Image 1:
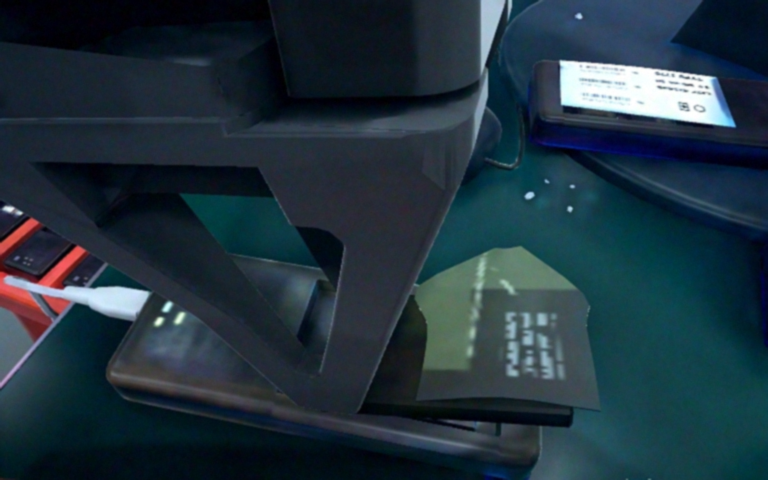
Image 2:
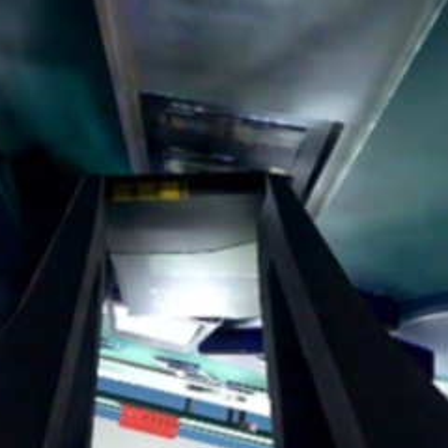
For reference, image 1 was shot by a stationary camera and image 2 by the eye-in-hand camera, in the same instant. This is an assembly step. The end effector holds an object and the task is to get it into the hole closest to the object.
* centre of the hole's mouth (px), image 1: (398, 349)
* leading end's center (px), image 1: (445, 359)
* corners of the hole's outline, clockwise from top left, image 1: (316, 278), (507, 310), (501, 438), (275, 393)
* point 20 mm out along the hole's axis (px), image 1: (401, 306)
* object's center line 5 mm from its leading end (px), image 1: (443, 344)
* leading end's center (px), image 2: (184, 238)
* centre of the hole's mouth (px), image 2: (229, 173)
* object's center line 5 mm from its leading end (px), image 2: (185, 258)
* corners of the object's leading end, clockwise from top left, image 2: (93, 173), (269, 167), (251, 287), (124, 289)
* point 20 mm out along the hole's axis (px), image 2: (214, 261)
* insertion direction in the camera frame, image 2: [0.22, -0.87, 0.43]
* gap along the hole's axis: 12.7 mm
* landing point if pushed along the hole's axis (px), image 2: (194, 189)
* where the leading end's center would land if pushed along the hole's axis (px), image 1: (440, 383)
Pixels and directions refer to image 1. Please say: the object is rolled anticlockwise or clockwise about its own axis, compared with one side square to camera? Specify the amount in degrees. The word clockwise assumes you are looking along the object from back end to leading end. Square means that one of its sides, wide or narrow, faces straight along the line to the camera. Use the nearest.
clockwise, 9°
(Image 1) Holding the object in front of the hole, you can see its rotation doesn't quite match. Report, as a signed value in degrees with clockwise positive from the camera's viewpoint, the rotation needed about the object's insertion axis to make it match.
+2 degrees
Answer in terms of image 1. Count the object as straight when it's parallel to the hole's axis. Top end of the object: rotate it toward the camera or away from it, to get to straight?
Toward
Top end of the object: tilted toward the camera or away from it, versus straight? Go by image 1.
Away
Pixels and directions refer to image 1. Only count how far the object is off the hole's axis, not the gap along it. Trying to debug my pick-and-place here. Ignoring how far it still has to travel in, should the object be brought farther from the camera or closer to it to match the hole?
Farther
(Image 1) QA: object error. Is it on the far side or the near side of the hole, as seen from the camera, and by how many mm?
Near side, 8.0 mm
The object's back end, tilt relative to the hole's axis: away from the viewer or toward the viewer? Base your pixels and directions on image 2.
toward
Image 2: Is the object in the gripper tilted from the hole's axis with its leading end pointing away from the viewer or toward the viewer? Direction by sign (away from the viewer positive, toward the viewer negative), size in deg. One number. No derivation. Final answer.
12
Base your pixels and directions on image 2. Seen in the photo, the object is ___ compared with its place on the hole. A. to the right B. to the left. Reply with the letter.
B
